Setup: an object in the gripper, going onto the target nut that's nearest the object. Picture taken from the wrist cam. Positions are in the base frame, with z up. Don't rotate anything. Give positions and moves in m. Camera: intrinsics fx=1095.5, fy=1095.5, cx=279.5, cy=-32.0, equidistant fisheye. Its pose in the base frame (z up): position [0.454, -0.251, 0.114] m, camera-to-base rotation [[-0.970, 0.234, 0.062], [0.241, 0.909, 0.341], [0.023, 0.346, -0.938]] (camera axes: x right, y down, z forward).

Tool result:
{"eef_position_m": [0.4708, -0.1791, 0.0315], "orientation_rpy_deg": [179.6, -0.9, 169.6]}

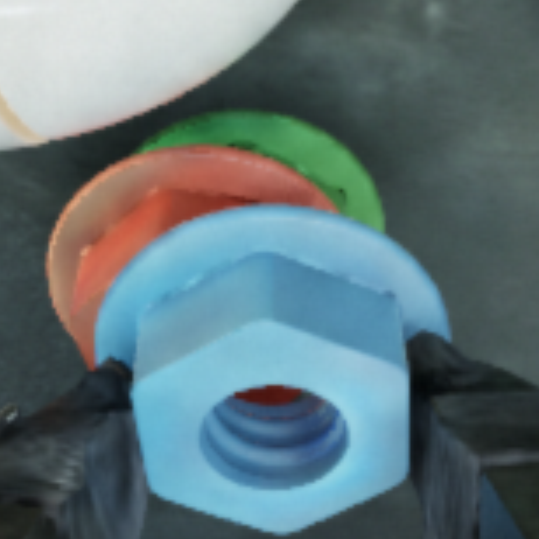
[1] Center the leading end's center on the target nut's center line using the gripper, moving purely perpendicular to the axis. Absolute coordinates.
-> [0.4784, -0.1783, 0.0315]
